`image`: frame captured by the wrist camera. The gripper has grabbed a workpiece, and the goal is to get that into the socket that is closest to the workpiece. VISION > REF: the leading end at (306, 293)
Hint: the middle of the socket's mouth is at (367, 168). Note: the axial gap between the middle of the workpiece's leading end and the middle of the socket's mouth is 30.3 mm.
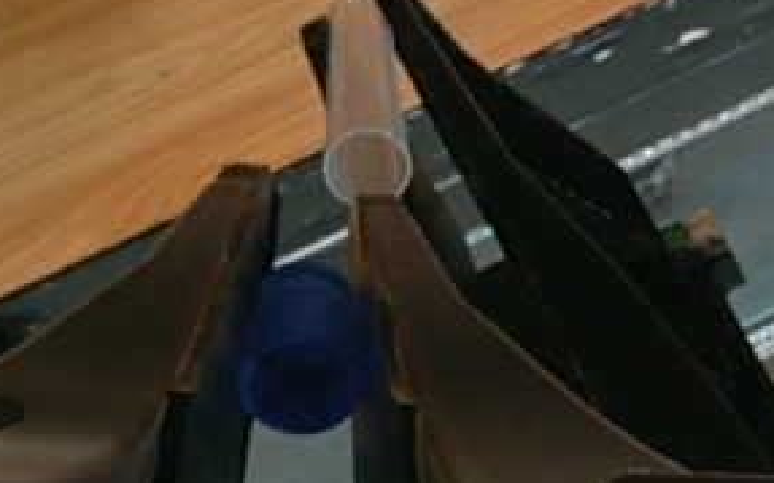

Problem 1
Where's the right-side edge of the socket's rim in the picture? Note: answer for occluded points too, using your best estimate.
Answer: (408, 168)
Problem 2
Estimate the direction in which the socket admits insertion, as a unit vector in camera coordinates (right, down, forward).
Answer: [0.01, -0.35, 0.94]
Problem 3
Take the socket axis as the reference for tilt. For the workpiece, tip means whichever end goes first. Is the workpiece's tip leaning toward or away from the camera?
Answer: It's leaning toward the camera.
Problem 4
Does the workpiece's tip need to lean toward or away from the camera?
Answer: It needs to lean away from the camera.
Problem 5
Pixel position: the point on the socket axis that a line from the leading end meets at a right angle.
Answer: (372, 282)
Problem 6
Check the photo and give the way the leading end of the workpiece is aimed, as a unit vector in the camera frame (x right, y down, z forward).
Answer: [0.02, -0.39, 0.92]
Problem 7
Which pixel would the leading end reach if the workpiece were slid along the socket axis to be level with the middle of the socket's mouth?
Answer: (312, 177)
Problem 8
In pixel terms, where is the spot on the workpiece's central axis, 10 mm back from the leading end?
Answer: (302, 346)
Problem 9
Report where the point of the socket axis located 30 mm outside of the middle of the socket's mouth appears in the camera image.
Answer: (372, 281)
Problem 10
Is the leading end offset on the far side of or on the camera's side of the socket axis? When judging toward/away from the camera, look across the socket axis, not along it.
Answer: Far side
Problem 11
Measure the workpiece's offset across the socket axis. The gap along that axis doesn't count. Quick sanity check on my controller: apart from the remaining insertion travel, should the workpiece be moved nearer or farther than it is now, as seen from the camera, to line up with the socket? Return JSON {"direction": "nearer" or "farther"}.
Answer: {"direction": "nearer"}
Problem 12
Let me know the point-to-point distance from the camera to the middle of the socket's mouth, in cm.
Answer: 16.2 cm
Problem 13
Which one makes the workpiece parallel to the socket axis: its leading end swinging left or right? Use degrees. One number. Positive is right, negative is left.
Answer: -0.7
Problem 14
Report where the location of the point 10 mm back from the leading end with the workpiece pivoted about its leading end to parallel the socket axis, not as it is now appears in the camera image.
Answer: (303, 343)
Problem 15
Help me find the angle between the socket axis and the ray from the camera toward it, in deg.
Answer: 25.7
